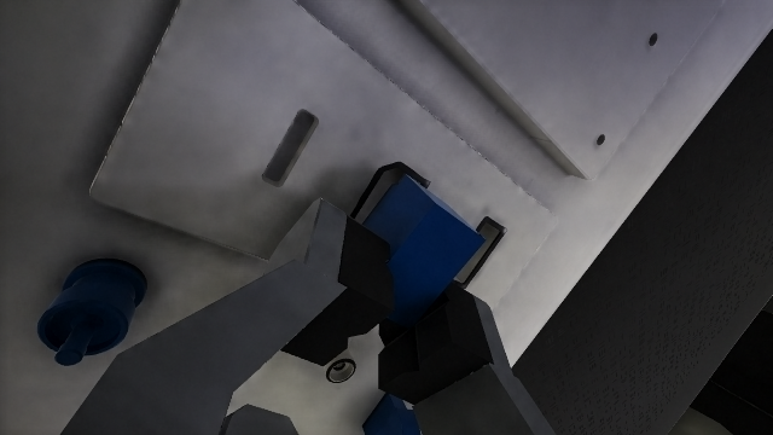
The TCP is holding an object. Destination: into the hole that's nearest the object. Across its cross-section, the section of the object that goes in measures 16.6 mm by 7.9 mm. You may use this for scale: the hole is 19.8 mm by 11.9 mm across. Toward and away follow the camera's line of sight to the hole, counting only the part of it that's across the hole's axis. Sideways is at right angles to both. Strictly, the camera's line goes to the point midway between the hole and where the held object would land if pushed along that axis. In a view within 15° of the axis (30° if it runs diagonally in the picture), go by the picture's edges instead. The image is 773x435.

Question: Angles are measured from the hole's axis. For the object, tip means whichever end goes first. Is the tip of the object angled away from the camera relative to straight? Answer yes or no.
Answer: yes

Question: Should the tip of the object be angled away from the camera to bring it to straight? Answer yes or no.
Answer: no

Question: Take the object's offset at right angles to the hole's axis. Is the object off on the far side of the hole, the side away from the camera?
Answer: No

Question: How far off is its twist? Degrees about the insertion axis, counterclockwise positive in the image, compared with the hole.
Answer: -3

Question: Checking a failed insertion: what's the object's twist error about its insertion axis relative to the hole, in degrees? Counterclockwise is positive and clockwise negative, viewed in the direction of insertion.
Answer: -3°
